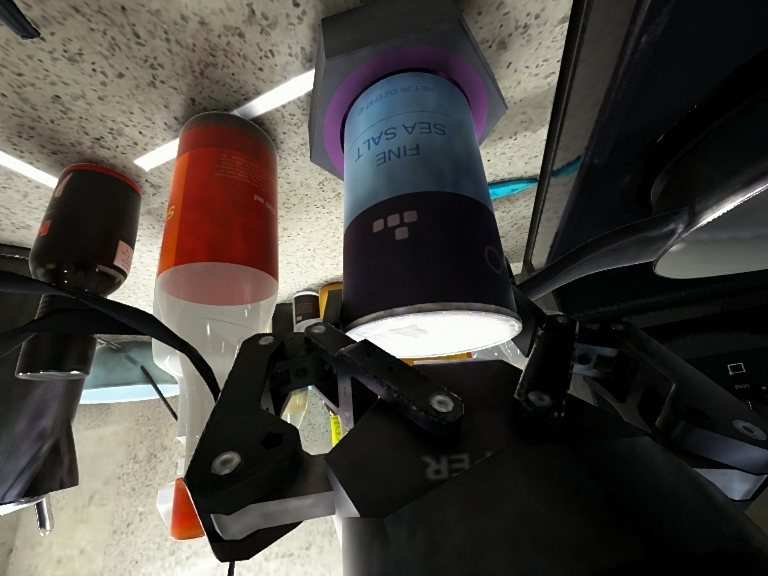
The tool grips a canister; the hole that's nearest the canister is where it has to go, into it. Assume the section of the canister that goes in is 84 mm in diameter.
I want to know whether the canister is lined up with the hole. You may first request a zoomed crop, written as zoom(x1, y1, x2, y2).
zoom(110, 0, 570, 460)
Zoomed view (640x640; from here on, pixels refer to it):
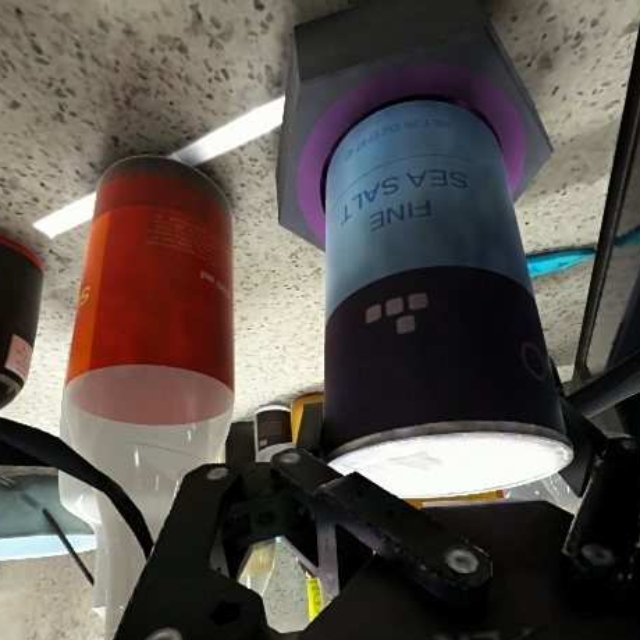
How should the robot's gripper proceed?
Tilt the canister's tail end 5 degrees to the right and 2 degrees away from the viewer, pivoting on its leading end. Move the canister 2 mm away from the viewer. Then push it straight in.
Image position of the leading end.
[414, 192]
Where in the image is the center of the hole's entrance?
[411, 189]
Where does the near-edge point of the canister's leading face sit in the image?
[394, 104]
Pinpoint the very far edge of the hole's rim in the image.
[425, 249]
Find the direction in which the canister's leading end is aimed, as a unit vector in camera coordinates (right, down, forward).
[-0.05, -0.92, 0.40]
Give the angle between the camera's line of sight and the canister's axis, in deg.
41
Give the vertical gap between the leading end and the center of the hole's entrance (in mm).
4
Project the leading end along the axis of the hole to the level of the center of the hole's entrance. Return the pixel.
[412, 186]
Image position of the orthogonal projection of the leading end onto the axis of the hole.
[412, 196]
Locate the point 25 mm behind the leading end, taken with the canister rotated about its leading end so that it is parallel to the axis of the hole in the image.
[423, 231]
